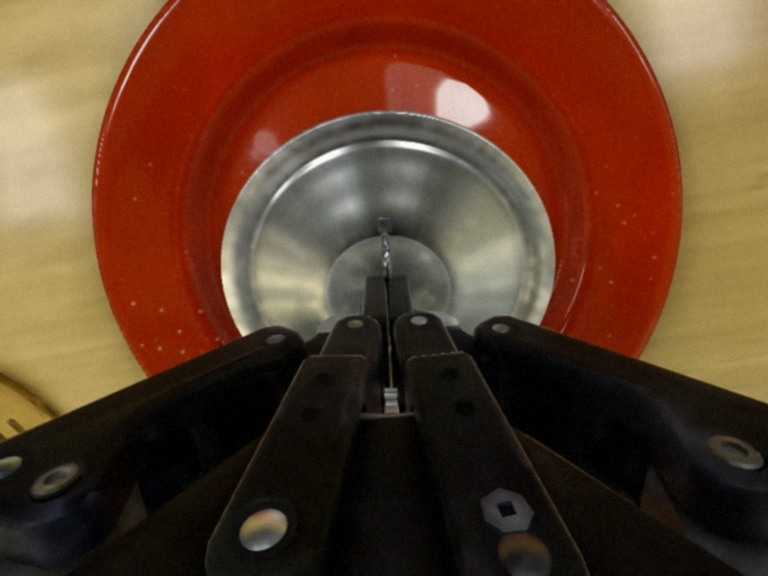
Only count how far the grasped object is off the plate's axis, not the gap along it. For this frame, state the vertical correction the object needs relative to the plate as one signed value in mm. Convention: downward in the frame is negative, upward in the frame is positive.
+13.1 mm

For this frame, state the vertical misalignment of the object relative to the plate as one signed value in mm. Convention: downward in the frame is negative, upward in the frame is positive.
-13.1 mm

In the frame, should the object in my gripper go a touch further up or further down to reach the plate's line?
up

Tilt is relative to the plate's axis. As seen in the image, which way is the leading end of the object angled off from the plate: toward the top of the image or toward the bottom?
top

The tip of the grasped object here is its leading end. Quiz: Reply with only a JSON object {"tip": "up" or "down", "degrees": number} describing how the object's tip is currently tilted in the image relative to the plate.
{"tip": "up", "degrees": 16}

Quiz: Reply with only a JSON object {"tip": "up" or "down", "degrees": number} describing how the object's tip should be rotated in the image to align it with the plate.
{"tip": "down", "degrees": 16}
